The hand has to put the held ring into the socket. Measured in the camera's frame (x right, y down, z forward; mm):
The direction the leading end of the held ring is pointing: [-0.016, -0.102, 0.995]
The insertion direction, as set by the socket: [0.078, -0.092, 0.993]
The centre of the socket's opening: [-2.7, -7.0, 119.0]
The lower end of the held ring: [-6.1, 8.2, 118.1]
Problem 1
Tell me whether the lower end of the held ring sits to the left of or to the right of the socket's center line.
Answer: left

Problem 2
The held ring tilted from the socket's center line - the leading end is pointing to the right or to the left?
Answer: left

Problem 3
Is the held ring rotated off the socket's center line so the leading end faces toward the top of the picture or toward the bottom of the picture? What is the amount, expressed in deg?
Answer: up, 1°

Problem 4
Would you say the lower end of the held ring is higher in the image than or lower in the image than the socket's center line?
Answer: lower
